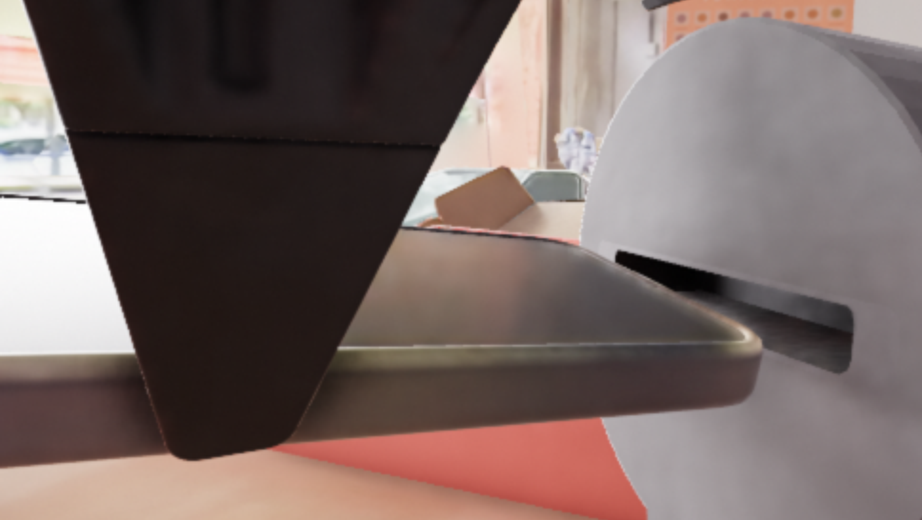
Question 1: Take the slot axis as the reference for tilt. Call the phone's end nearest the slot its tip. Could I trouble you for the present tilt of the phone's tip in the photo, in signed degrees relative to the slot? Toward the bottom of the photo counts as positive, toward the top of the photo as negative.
+5°
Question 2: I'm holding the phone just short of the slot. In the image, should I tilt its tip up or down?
Up
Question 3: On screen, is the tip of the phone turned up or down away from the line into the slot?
down
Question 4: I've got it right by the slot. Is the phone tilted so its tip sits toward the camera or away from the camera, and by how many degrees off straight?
Tip away from the camera, 3°
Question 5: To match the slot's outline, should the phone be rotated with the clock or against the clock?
against
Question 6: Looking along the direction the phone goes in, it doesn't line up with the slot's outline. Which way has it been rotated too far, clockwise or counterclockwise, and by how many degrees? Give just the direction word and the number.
clockwise 7
